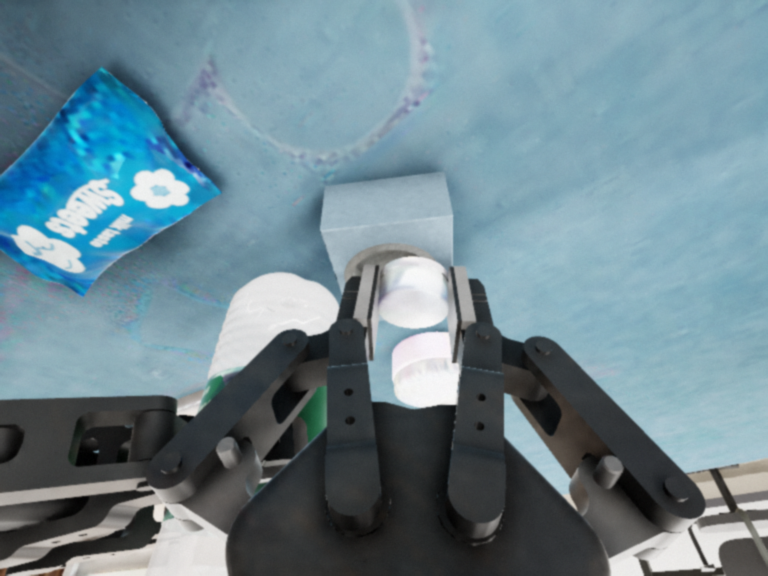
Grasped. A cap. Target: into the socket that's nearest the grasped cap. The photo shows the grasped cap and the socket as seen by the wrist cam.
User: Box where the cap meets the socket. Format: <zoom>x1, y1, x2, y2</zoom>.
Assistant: <zoom>250, 190, 470, 410</zoom>
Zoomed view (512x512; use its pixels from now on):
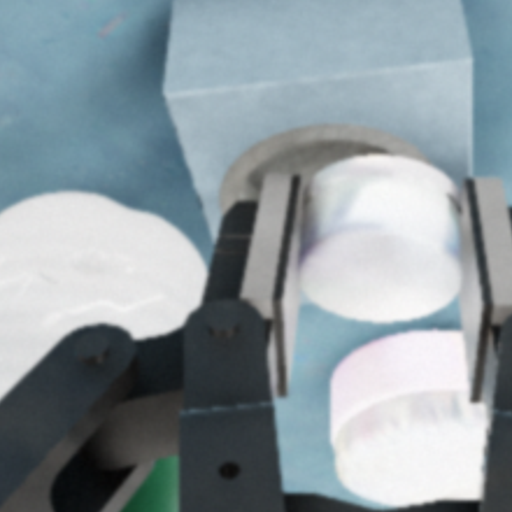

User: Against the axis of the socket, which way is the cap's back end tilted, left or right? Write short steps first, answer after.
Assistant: Leading end at [381, 200]
10 mm back along its center line: [380, 242]
If it were straight, that would be at [385, 241]
The difference has a component of 5.2 px left
At about 5.4 px/mm, that's 5.2 / 5.4 = 1.0 mm
Its back end leans asin(1.0 / 10) = 6° that way, so its leading end points right
So: left

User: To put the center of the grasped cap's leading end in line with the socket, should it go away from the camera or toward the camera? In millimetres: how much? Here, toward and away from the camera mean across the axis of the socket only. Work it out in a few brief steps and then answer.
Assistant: Leading end at [381, 200], socket at [330, 201]
Gap along the axis ≈ 3.5 mm
Pushed straight in, it lands at [380, 187]
Its miss has a component of 10.4 px toward the camera
Scale that way ≈ 3.37 px/mm
Offset = 10.4 / 3.37 = 3.1 mm
So: away, 3.1 mm

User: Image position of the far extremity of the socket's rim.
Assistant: [335, 256]

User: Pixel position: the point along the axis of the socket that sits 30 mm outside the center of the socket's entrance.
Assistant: [336, 329]

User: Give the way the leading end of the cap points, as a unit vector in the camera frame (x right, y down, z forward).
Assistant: [0.07, -0.80, 0.60]
